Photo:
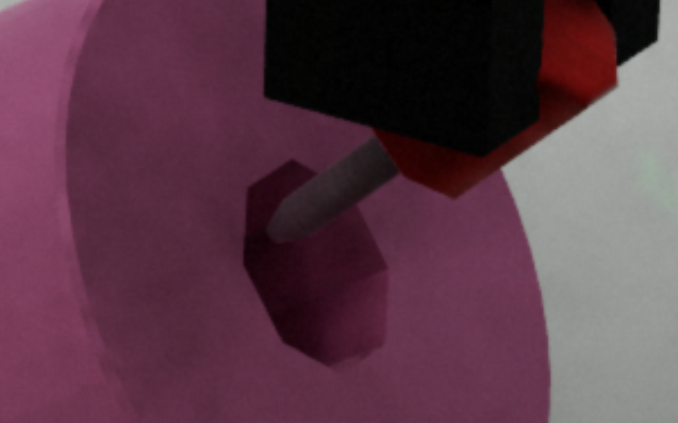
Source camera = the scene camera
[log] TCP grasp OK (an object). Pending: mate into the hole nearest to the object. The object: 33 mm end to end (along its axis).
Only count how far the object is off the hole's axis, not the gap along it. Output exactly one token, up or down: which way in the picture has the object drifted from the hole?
up

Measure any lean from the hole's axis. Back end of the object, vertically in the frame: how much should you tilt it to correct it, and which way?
10°, down

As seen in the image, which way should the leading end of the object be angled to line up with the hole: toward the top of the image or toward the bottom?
top

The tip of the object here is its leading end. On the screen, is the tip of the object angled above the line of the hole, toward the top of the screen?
No

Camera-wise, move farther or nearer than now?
Farther

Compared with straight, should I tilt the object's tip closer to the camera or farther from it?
Closer to the camera.

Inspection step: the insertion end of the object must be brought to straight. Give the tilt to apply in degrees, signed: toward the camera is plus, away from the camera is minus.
2°
